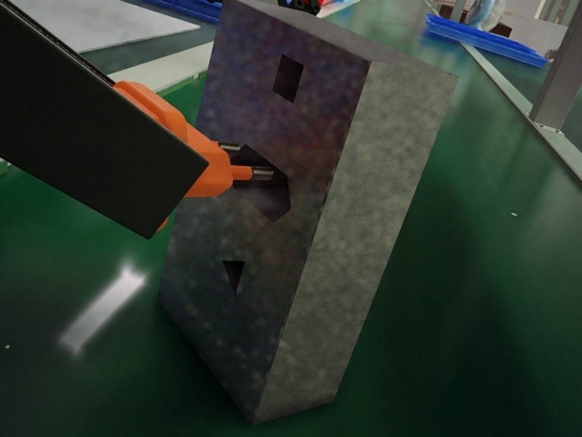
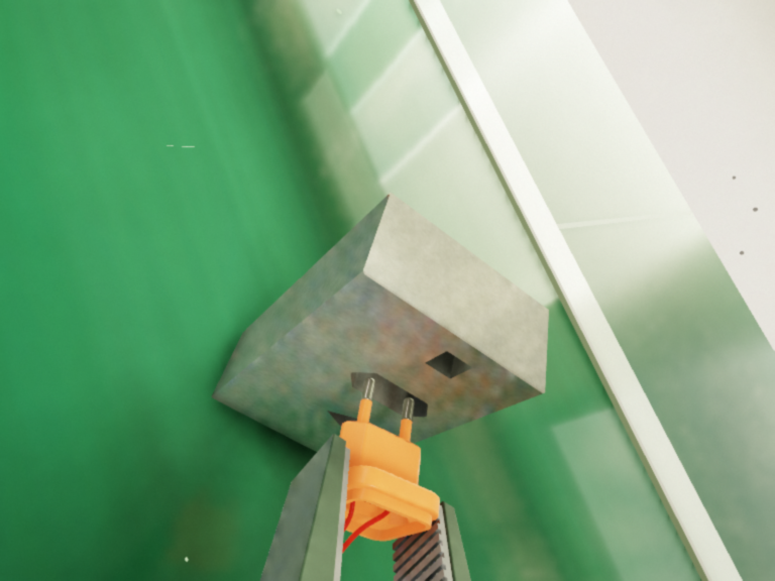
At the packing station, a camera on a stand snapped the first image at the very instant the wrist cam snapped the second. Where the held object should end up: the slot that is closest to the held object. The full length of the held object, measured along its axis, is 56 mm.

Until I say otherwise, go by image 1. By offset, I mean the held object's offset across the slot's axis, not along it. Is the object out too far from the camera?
Yes
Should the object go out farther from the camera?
No
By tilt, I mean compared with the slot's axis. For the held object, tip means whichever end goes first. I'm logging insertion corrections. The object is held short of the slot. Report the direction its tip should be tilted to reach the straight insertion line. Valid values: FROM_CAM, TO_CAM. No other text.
TO_CAM
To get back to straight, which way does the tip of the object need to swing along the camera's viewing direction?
Toward the camera
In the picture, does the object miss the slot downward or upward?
It misses upward in the picture.
